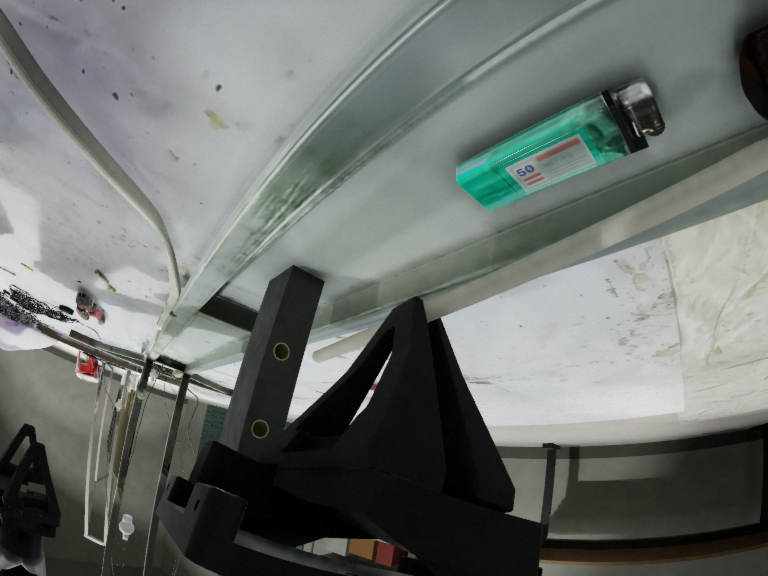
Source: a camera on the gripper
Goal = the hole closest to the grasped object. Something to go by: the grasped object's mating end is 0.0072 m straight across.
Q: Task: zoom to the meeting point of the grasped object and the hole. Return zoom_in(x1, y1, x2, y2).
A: zoom_in(240, 300, 350, 410)
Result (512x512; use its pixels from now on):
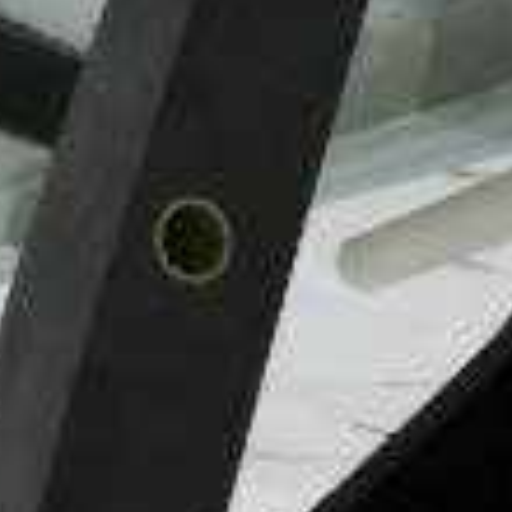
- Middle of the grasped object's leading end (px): (360, 265)
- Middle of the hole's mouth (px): (193, 239)
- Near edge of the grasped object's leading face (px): (335, 270)
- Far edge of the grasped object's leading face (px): (385, 259)
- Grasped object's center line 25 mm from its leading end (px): (463, 224)
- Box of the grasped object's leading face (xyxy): [334, 236, 386, 294]
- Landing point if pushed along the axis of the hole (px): (253, 283)

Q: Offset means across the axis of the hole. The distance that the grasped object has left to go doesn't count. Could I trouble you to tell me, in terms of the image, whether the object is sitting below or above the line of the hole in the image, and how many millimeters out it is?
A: Below, 7.4 mm

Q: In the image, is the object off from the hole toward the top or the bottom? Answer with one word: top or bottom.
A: bottom

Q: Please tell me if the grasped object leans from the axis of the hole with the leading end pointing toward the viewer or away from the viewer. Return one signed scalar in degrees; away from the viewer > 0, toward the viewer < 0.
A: 1

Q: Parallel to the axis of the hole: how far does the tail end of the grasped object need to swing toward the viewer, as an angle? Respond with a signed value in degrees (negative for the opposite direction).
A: -1

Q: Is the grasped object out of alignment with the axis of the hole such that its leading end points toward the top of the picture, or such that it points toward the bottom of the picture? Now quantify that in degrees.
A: Down, 6 deg

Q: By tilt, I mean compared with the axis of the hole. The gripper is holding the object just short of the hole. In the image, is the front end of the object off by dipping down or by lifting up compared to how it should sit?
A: down

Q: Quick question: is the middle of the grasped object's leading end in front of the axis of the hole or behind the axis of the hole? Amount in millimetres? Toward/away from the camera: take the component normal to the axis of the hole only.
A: Behind, 7.4 mm

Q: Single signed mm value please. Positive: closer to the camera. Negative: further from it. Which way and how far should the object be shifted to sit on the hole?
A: 7.4
